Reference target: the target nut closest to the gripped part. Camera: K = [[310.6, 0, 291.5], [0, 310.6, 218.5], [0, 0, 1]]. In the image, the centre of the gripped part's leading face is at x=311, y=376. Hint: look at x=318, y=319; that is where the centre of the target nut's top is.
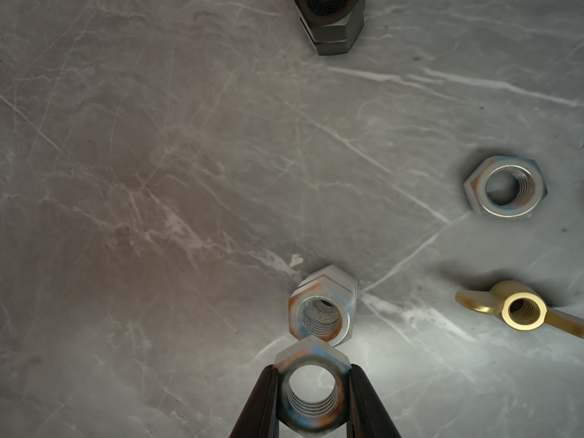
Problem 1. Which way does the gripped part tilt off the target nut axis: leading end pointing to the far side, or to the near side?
far side
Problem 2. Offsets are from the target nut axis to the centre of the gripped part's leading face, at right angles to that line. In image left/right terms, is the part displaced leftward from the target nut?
No
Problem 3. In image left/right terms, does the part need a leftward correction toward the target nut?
Yes
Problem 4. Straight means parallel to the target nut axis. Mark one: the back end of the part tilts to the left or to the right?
right
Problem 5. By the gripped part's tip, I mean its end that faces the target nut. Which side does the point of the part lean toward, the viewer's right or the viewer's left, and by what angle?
The viewer's left, 8°
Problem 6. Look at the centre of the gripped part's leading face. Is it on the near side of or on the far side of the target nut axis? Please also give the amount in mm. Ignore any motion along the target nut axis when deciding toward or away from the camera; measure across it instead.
far side, 11.4 mm
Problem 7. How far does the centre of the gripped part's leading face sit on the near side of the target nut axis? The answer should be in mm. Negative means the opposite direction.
-11.4
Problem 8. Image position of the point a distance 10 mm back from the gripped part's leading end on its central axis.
x=312, y=389
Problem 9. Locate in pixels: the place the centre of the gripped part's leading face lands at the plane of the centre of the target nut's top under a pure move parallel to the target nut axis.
x=319, y=352
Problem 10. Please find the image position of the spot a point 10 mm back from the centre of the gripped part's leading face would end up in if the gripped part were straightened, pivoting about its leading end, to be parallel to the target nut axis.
x=304, y=395
